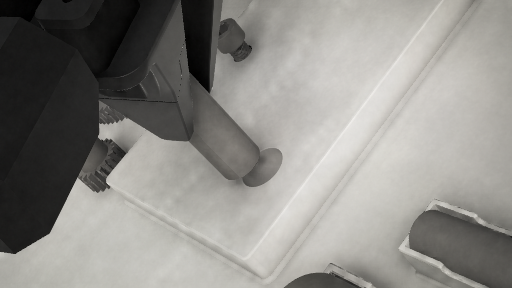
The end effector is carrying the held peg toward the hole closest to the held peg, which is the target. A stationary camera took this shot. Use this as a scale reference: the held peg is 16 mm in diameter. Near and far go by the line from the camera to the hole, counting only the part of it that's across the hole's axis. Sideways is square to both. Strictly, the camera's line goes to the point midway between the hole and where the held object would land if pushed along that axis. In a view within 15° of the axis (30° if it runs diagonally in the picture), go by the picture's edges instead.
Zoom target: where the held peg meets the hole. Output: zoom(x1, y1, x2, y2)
zoom(150, 70, 310, 230)
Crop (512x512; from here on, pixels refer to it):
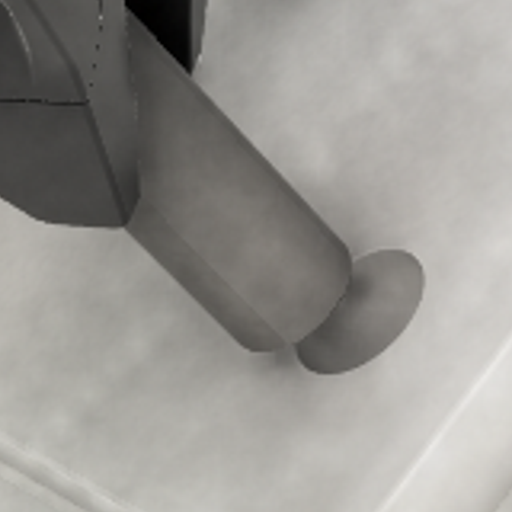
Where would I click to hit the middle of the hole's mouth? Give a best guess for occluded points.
(358, 310)
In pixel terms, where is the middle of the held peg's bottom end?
(293, 295)
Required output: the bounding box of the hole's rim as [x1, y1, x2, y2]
[295, 248, 422, 372]
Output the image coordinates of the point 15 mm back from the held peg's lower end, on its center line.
(214, 212)
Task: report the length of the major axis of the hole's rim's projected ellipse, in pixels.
154
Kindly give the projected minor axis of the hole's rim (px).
89
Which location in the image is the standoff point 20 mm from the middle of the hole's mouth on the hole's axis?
(252, 197)
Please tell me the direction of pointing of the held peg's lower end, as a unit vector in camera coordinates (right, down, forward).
[0.55, 0.60, 0.59]
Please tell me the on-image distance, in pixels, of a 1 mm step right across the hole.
9.2
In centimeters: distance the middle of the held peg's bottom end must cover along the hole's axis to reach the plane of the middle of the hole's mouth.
0.43 cm
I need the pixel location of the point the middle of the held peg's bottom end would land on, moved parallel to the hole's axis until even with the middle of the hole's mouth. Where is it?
(315, 318)
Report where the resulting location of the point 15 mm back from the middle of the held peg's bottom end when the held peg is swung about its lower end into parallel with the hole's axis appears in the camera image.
(212, 211)
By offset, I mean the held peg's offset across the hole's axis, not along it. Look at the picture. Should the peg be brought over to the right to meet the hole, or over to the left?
right
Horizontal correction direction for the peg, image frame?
right
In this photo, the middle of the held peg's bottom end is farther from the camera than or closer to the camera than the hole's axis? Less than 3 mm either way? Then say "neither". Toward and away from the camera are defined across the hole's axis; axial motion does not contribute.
farther
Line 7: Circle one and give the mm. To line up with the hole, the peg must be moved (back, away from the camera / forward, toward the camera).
Forward, toward the camera, 4.5 mm
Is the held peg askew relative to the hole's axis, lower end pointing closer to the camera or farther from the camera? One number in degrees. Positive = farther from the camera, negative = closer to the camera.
+2
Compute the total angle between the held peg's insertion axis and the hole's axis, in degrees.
2
